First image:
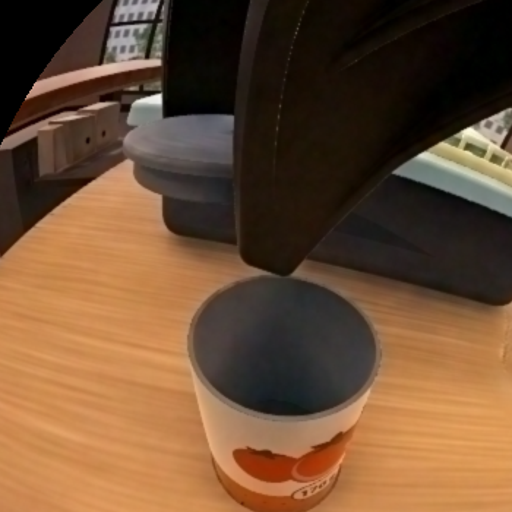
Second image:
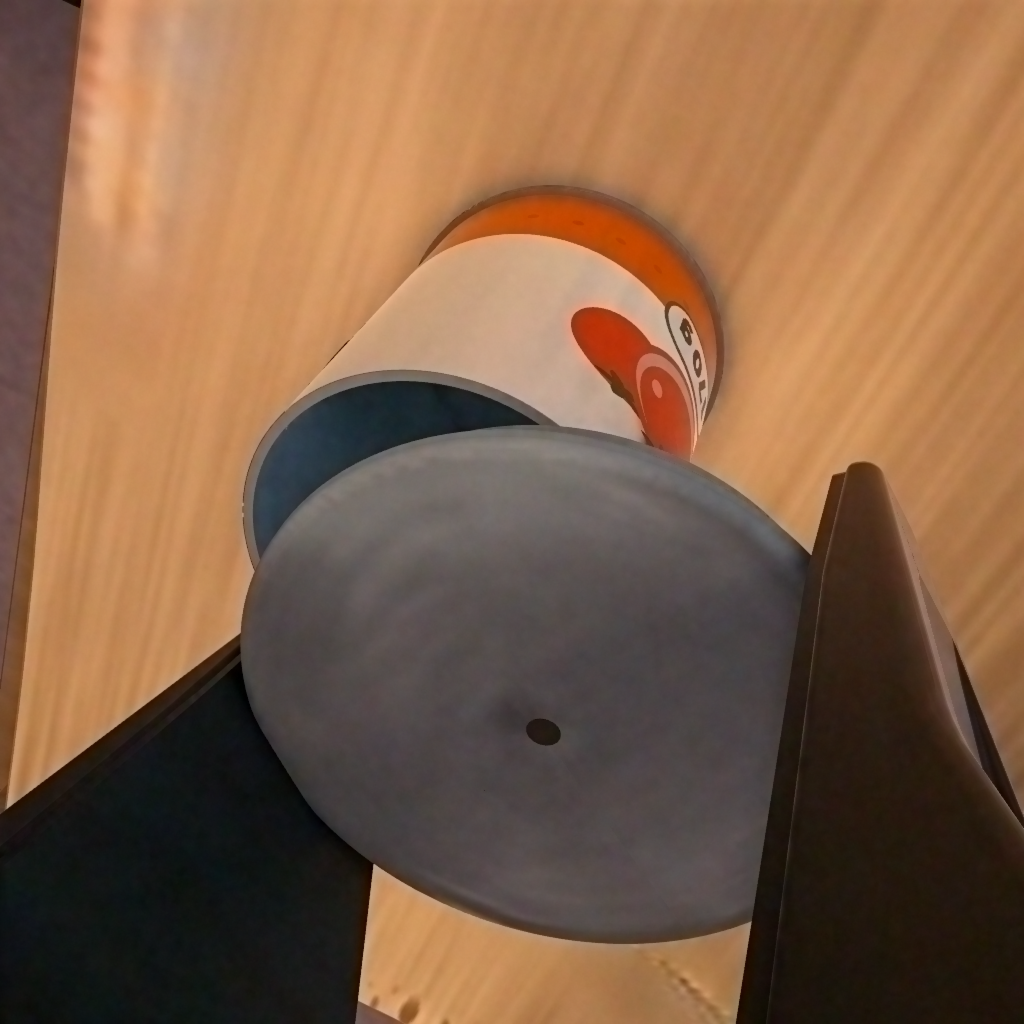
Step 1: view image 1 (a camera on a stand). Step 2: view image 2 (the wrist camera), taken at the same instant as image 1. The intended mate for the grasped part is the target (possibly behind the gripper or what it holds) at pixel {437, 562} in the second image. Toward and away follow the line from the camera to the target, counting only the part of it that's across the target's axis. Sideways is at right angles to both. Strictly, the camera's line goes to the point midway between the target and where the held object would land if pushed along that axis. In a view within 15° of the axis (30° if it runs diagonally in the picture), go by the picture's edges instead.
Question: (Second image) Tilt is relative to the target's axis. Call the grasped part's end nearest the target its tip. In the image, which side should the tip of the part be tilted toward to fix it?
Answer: Right

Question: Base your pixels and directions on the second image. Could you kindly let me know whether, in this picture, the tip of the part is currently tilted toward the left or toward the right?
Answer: The tip is tilted toward the left.

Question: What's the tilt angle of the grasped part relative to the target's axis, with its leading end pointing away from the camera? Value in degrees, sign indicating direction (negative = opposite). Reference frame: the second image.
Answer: 0

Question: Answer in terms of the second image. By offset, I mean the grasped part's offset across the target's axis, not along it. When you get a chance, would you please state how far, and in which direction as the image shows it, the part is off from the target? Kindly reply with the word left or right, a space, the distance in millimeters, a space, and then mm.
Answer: right 13.9 mm

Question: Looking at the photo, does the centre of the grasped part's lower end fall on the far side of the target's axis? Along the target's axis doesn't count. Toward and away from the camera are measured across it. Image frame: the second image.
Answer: no

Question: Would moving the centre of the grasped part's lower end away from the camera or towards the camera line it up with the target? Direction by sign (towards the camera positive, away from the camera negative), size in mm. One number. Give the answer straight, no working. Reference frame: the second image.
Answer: -20.4
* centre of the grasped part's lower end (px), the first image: (230, 166)
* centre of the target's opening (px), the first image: (286, 334)
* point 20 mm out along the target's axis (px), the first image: (299, 256)
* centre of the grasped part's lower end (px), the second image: (564, 664)
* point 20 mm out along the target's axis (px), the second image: (368, 684)
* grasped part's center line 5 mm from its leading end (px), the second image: (550, 709)
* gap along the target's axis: 29.2 mm
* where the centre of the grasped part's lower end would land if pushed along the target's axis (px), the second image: (635, 472)
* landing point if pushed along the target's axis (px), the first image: (220, 280)
